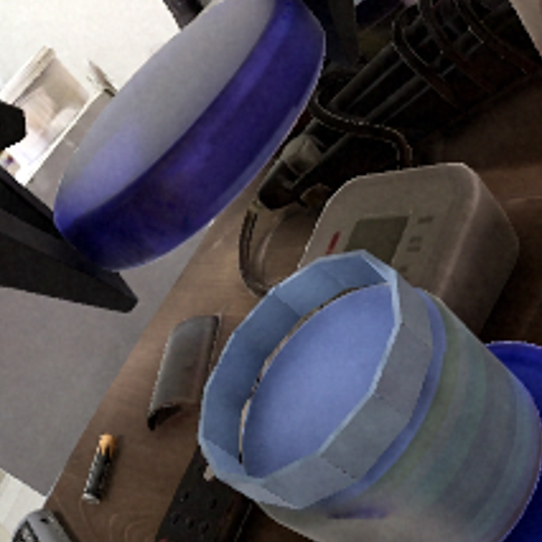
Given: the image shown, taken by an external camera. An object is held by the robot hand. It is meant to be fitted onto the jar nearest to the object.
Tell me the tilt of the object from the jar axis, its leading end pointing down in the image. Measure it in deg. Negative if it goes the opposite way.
-1
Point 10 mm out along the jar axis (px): [254, 330]
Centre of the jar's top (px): [291, 360]
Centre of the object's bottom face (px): [205, 145]
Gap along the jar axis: 38 mm
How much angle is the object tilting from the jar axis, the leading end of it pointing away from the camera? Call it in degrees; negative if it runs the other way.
4
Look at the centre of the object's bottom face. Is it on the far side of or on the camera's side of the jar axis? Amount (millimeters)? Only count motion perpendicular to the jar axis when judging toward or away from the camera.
Far side, 9 mm
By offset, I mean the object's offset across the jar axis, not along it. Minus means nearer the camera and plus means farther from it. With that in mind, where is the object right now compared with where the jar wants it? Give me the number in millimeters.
+9 mm
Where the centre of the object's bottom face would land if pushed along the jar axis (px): [336, 272]
